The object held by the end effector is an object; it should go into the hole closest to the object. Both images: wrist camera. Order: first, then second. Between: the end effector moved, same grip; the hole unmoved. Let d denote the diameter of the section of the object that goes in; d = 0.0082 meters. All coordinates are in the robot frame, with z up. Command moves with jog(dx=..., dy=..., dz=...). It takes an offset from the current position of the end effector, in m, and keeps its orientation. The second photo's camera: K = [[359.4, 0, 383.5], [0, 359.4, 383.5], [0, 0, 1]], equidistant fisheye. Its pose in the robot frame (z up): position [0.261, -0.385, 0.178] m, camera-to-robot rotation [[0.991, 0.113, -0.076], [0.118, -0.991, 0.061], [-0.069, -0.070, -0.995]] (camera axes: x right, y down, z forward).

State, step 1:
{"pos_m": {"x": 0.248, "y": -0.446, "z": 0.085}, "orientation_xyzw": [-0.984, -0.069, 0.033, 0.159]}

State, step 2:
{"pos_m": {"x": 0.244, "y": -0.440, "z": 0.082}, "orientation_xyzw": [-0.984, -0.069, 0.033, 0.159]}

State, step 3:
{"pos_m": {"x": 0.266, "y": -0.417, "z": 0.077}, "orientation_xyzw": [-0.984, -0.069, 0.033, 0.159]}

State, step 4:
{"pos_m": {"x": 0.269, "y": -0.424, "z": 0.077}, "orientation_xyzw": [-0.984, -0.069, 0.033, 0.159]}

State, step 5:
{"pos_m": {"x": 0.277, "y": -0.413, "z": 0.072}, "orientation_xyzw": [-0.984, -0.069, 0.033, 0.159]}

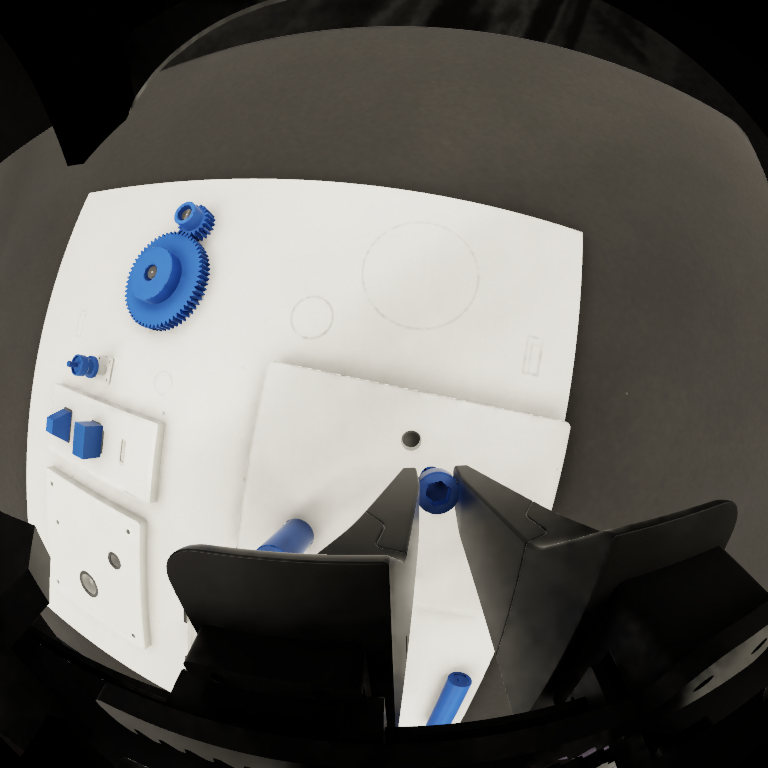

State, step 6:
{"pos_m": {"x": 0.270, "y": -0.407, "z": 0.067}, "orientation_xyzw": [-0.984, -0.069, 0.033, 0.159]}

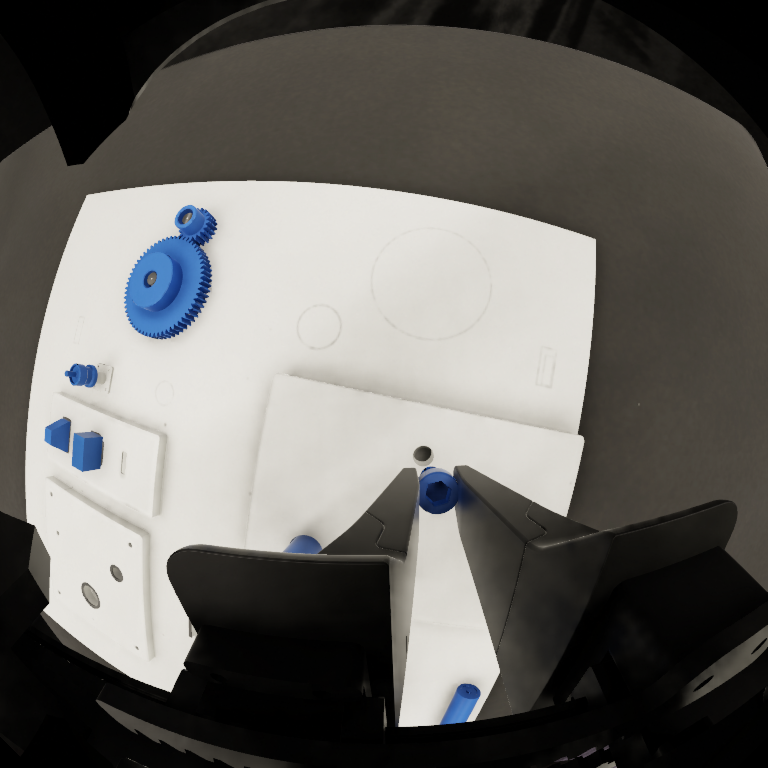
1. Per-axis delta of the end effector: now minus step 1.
{"x": 0.022, "y": 0.039, "z": -0.018}

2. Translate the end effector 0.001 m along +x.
jog(dx=0.001, dy=0.000, dz=0.000)

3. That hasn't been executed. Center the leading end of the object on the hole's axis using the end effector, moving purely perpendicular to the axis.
jog(dx=-0.002, dy=0.004, dz=0.000)
